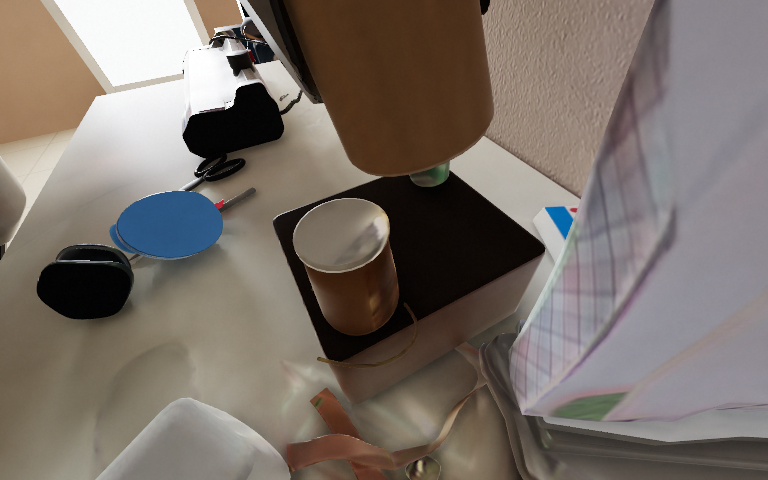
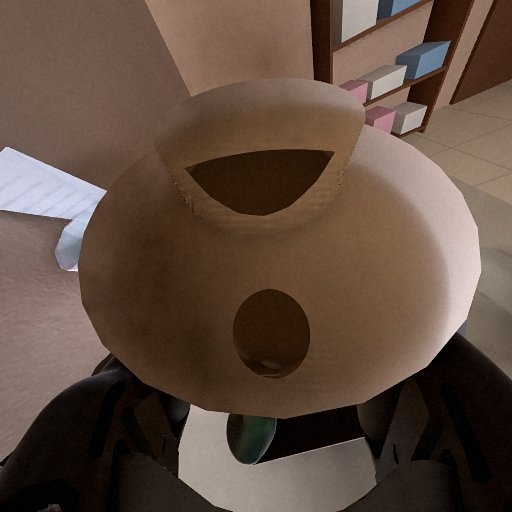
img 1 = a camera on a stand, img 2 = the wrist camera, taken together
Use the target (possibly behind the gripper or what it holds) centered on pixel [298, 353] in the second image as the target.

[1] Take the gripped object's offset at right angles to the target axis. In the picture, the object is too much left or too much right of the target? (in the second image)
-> Too much left
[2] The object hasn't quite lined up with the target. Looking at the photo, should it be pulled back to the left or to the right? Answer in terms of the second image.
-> It should be pulled back to the right.
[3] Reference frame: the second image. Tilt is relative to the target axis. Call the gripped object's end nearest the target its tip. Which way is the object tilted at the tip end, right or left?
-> Left
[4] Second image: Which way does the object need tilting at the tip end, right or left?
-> Right
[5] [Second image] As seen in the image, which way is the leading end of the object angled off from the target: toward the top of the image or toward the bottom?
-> top
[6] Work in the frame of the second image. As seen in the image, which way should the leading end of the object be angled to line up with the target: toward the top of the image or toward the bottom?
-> bottom
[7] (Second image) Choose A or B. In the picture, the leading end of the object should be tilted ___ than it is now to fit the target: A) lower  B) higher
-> A
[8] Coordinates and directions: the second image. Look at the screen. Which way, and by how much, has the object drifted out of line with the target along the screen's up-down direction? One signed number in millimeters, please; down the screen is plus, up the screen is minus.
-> -15.9 mm
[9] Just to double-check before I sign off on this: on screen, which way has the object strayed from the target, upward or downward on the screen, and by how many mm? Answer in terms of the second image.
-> Upward, 15.9 mm
